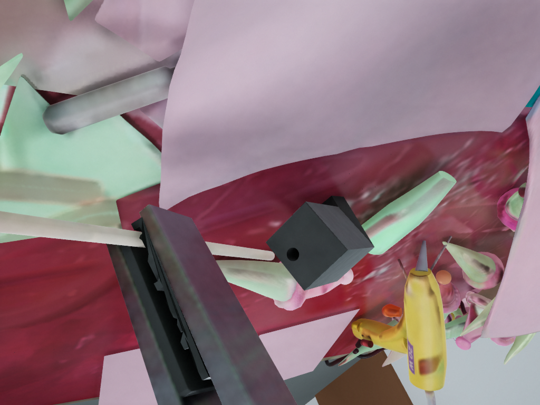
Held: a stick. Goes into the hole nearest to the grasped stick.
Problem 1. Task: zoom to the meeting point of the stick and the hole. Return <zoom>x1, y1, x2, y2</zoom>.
<zoom>220, 200, 320, 300</zoom>
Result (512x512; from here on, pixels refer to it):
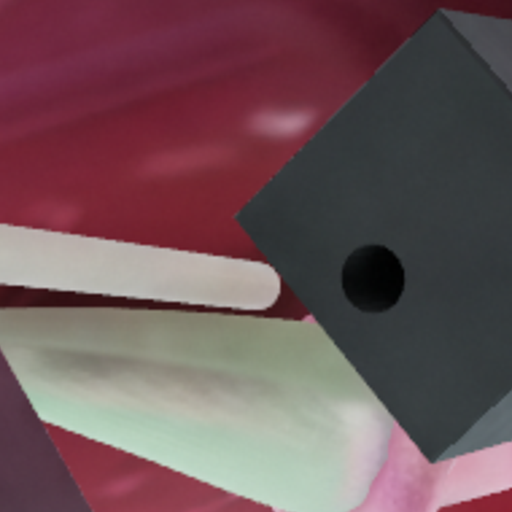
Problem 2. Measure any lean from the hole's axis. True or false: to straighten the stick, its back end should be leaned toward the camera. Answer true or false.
false
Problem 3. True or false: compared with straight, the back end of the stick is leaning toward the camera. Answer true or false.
true
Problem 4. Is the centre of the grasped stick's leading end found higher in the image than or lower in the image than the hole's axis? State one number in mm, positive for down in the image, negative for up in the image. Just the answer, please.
0
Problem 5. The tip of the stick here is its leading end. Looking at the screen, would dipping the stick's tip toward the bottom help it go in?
No
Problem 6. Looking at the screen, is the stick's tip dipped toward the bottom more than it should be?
Yes
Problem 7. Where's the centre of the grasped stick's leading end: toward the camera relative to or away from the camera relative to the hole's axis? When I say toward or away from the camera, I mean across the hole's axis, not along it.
away
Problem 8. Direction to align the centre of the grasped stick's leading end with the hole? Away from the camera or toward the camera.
toward
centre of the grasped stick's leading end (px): (260, 286)
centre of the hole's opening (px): (372, 278)
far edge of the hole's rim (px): (341, 281)
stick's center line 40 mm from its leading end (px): (41, 258)
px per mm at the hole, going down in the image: 10.4
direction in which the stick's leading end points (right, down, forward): [0.41, 0.16, 0.90]
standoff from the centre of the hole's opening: 20 mm
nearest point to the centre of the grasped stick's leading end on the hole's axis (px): (280, 288)
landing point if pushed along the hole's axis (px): (354, 277)
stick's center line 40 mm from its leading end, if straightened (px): (16, 310)
